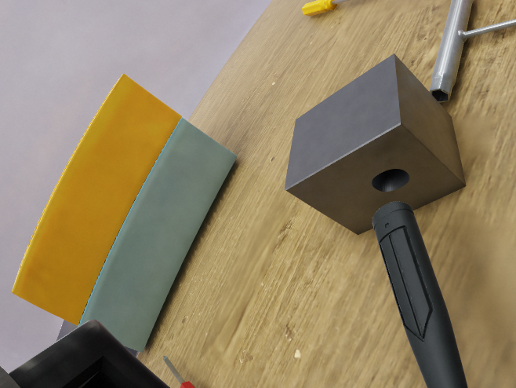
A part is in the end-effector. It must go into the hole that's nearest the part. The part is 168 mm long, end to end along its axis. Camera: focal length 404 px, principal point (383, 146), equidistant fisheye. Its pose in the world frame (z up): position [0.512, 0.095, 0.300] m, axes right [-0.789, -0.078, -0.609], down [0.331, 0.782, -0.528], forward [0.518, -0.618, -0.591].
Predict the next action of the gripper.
Tilt the part's rear end 11° left and 6° away from the camera, pivoting on its leading end. Move the part 1 mm right and 7 mm away from the camera. Then slide it straight in.

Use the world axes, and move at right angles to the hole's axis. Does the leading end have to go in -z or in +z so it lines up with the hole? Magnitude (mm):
-z, 6 mm

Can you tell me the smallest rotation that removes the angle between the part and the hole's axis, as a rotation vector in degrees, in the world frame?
[2, 0, -12]

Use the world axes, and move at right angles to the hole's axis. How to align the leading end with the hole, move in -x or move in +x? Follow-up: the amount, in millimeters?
+x, 3 mm

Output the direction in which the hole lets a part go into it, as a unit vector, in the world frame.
[0.14, -0.99, 0.00]
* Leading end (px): (391, 212)
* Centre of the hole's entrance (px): (390, 180)
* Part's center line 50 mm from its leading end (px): (423, 313)
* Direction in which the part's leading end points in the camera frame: [-0.22, -0.63, 0.74]
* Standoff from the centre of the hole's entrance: 23 mm
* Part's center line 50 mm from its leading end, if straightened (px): (396, 322)
